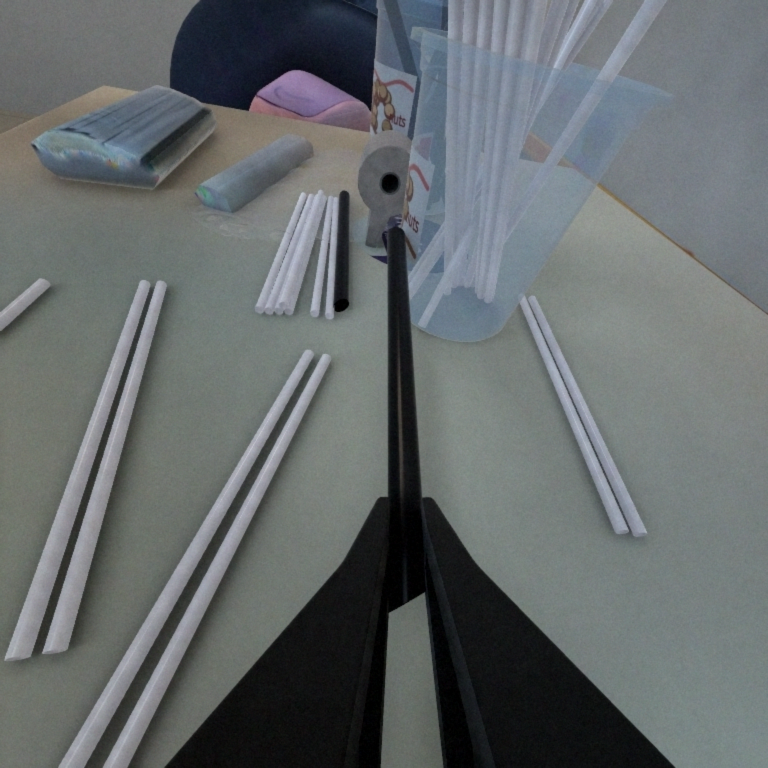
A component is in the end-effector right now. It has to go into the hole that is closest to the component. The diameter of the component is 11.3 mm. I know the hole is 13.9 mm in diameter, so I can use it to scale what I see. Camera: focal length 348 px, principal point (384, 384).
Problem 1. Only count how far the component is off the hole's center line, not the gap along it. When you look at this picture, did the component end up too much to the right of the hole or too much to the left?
right
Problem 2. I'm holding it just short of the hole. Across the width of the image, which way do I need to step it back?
To the left.
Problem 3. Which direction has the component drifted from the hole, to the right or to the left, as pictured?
It has drifted to the right.
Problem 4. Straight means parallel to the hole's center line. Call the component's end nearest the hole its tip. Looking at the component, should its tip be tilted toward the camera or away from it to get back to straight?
away
